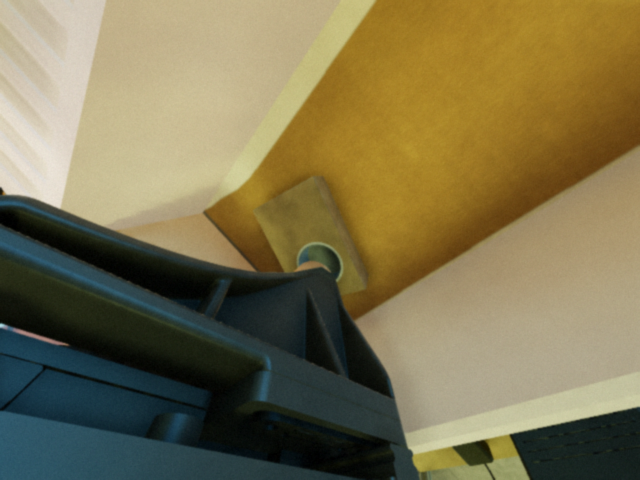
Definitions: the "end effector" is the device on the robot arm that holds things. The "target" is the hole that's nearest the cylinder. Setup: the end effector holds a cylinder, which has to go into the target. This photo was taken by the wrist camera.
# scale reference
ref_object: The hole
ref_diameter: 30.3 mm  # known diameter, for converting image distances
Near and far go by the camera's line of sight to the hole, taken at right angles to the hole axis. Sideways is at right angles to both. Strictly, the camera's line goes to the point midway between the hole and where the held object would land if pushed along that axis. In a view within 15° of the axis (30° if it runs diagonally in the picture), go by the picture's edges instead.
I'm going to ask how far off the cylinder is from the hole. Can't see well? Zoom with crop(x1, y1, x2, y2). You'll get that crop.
crop(280, 260, 380, 360)
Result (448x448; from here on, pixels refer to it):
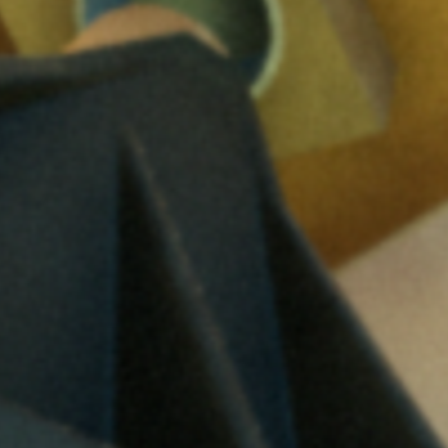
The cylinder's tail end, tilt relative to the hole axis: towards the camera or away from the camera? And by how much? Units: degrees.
1 deg towards
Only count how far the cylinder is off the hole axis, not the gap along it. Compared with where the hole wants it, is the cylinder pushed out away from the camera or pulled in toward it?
Pushed out
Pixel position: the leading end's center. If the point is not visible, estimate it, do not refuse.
[153, 90]
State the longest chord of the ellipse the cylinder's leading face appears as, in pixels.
184
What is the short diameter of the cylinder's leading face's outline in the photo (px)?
155
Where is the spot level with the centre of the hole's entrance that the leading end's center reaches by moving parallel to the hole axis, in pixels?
[156, 86]
